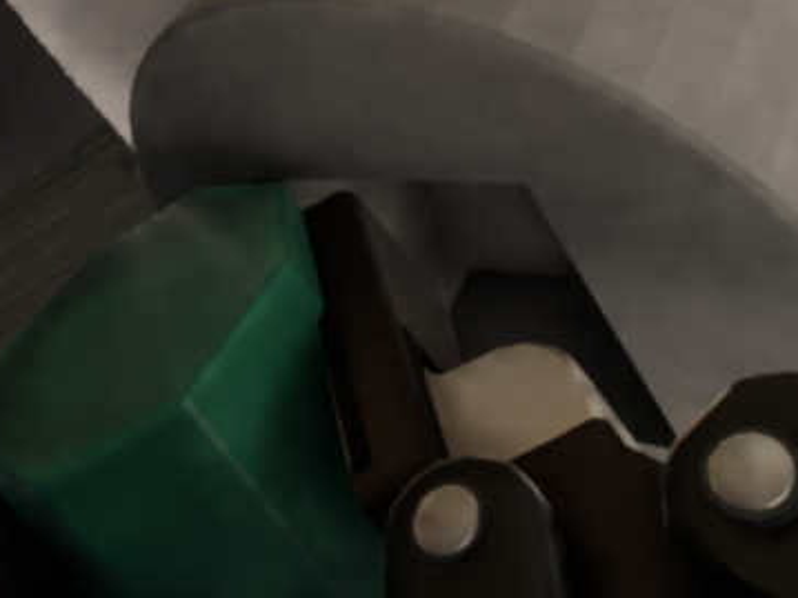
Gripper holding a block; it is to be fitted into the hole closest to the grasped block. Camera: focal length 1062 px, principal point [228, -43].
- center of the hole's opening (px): [454, 307]
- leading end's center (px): [336, 315]
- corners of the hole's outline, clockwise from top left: [245, 176], [524, 182], [690, 455], [404, 394]
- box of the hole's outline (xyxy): [245, 176, 690, 455]
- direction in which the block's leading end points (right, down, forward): [0.59, -0.56, 0.57]
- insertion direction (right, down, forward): [0.53, -0.61, 0.59]
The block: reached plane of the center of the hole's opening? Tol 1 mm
no
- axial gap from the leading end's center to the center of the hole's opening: 0.90 cm
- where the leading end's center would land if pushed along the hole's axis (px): [372, 254]
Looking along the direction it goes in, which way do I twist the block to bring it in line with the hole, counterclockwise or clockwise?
Twist it 7° clockwise.
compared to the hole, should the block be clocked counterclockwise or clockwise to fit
clockwise
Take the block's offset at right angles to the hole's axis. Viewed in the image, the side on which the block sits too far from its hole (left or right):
Left
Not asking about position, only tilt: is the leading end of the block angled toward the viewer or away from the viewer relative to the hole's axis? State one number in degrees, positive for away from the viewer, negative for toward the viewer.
0
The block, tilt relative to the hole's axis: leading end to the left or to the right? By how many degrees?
right, 5°
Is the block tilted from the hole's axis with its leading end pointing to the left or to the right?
right
